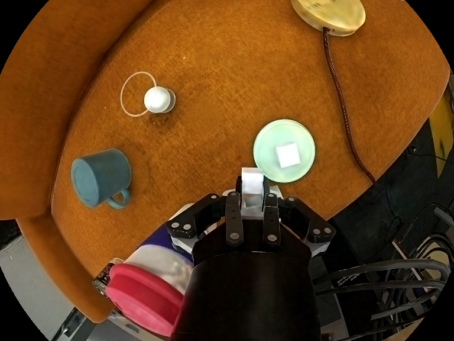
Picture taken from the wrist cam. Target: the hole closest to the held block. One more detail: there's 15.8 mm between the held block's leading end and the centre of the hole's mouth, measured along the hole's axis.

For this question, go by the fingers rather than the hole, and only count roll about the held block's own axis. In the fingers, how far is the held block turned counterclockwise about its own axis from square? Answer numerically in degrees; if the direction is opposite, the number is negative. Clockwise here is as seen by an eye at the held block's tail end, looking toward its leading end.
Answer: 2

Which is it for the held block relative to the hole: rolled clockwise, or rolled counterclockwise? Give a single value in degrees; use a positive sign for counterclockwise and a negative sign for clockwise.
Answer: 2

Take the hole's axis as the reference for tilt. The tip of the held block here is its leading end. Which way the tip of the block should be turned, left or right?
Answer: It should be turned to the right.

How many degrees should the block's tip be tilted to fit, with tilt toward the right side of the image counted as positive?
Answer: 15°

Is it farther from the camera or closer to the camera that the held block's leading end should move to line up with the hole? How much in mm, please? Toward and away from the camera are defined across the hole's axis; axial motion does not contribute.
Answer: Can't tell exactly from this view: somewhere between 5.0 mm closer and 8.0 mm farther. A closer look or another angle would help.
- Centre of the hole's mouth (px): (253, 200)
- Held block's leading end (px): (251, 189)
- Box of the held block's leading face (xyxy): [241, 185, 262, 194]
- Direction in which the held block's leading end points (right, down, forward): [-0.01, 0.95, 0.30]
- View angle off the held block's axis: 66 deg
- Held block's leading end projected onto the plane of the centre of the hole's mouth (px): (253, 201)
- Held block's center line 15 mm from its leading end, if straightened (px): (248, 178)
